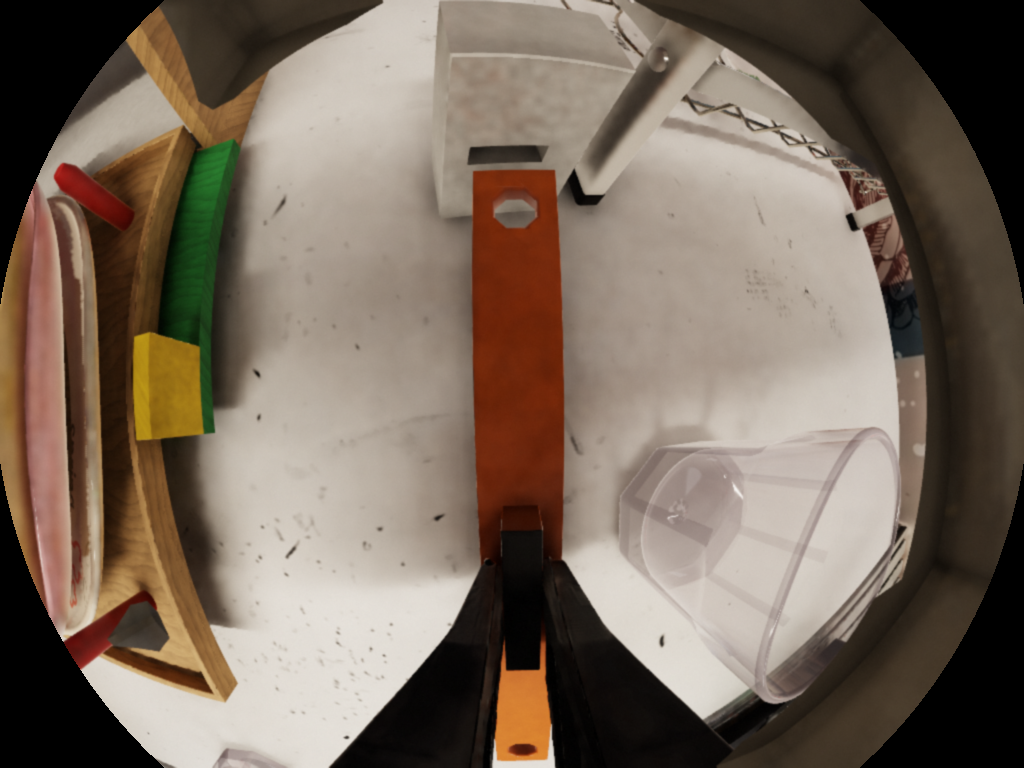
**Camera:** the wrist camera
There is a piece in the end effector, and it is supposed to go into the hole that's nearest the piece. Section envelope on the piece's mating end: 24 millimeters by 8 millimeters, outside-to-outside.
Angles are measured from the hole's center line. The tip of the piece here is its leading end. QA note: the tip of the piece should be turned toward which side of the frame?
Left

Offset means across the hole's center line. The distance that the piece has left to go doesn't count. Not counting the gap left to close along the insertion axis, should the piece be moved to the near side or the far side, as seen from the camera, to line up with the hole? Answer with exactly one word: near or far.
far

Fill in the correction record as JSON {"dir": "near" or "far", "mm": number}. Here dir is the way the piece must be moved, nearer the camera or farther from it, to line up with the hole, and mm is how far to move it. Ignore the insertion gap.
{"dir": "far", "mm": 1.7}

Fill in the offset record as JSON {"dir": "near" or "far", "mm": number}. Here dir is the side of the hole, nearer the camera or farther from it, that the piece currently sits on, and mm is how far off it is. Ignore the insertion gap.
{"dir": "near", "mm": 1.7}

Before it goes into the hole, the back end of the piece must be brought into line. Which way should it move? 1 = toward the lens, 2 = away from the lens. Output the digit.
1

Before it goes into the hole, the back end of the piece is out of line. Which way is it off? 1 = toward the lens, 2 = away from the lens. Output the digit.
2

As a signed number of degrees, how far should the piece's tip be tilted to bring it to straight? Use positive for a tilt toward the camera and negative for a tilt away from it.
-3°

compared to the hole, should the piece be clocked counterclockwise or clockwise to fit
clockwise

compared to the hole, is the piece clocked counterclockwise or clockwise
counterclockwise
